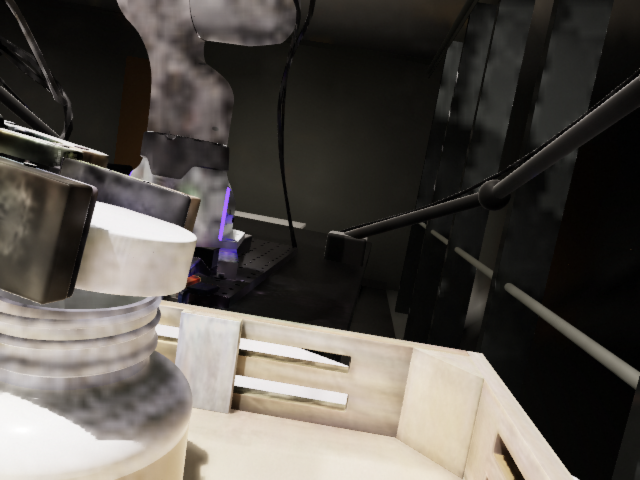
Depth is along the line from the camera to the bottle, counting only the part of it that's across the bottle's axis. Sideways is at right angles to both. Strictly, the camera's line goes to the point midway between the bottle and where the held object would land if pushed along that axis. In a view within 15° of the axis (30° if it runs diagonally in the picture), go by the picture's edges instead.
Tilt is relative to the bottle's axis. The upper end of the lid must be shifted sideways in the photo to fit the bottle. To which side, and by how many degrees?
Left, 8°

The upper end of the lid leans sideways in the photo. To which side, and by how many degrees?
Right, 8°

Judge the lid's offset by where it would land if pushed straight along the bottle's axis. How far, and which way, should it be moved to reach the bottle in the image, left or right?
2.7 mm left

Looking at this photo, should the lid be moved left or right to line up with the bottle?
It should be moved left.

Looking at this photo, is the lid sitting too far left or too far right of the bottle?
It's sitting too far right.

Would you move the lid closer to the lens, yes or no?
No

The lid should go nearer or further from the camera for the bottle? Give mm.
Further, 2.3 mm.
